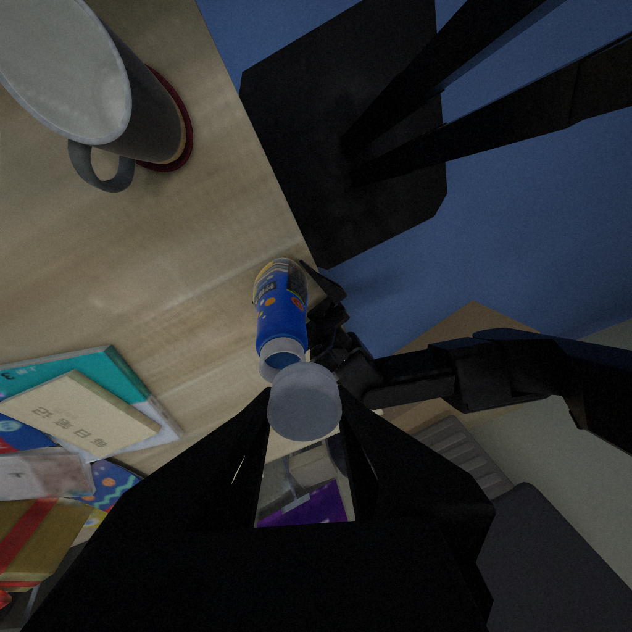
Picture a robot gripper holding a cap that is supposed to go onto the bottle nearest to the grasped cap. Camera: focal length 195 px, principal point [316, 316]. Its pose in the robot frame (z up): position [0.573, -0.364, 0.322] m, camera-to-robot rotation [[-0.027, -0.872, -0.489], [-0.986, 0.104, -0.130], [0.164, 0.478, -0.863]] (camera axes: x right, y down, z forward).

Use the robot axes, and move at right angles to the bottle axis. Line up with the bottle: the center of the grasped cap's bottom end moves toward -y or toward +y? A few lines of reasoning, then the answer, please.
Move to the right ≈ -13.4 mm, along [-0.02, -1.00, 0.00]
Move away from the viewer ≈ 3.2 mm, along [-1.00, 0.02, 0.00]
y: -13.4 × -1.0 + 3.2 × 0.02 = 13.5 mm
=> +y
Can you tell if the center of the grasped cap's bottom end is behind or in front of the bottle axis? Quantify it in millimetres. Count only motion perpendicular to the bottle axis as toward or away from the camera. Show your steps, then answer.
Leading end at [304, 389], bottle at [282, 368]
Gap along the axis ≈ 24.2 mm
Pushed straight on, it lands at [300, 363]
Its miss has a component of 3.3 px toward the viewer
Scale that way ≈ 1.02 px/mm
Offset = 3.3 / 1.02 = 3.2 mm
=> in front, 3.2 mm
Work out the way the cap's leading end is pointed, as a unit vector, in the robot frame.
[-0.17, -0.09, -0.98]
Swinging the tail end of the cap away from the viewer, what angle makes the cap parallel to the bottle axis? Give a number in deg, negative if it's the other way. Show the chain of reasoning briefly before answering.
Leading end at [304, 389]
20 mm back along its center line: [305, 415]
If it were straight, that would be at [308, 419]
The difference has a component of 3.9 px toward the viewer
At about 1.16 px/mm, that's 3.9 / 1.16 = 3.4 mm
Its tail end leans asin(3.4 / 20) = 10° that way, so its leading end points away from the viewer
=> 10
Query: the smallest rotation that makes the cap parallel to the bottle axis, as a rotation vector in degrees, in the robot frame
[5, -10, 0]
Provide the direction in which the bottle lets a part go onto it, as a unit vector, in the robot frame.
[0.00, 0.00, -1.00]
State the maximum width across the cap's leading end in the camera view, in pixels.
66 px
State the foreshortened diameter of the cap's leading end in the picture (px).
53 px
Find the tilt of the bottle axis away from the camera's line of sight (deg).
43 degrees
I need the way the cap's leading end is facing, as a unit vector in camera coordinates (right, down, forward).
[-0.06, -0.33, 0.94]
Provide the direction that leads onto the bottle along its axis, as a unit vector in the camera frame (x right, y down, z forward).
[-0.16, -0.48, 0.86]
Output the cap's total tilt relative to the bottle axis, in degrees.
11 degrees
